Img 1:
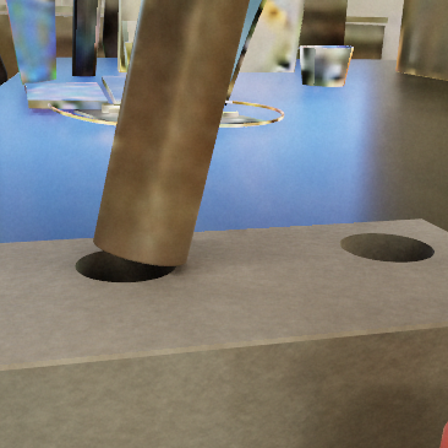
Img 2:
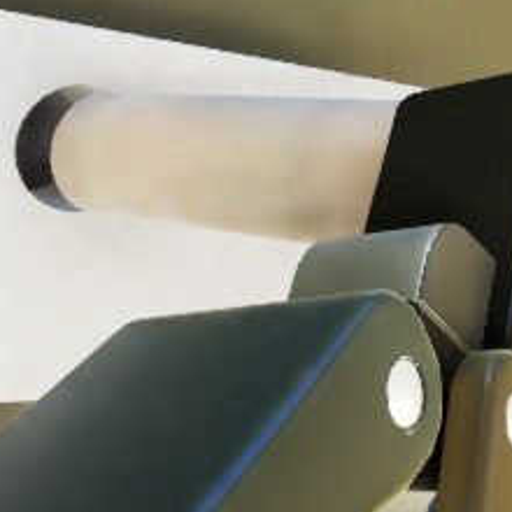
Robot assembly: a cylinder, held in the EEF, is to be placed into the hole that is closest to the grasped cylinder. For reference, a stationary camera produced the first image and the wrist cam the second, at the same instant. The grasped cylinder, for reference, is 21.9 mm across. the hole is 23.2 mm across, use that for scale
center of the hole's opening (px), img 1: (126, 264)
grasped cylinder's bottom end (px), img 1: (140, 251)
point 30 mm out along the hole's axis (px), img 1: (123, 132)
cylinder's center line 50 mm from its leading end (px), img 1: (190, 24)
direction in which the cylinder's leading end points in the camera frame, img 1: [-0.23, 0.93, 0.27]
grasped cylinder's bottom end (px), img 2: (105, 152)
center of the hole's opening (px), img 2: (81, 147)
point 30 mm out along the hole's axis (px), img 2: (148, 161)
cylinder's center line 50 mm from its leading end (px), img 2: (300, 169)
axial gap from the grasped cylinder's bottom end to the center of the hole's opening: 3 mm
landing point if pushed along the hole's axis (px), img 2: (98, 150)
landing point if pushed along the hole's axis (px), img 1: (140, 263)
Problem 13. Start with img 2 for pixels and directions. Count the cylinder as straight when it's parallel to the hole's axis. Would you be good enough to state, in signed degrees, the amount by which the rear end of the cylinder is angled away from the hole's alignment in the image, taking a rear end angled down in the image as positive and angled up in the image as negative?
-4°
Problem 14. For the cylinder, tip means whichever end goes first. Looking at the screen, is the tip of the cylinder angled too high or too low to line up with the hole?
Too low
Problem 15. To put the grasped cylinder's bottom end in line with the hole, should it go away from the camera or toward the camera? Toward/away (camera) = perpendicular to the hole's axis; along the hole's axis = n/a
toward
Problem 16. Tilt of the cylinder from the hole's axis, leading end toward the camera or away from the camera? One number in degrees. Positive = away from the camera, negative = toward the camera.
-13
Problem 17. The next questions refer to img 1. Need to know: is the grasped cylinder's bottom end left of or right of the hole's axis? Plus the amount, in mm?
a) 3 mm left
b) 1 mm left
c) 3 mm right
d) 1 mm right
c
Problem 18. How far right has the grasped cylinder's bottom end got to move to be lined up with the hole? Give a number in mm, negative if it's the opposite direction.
-3
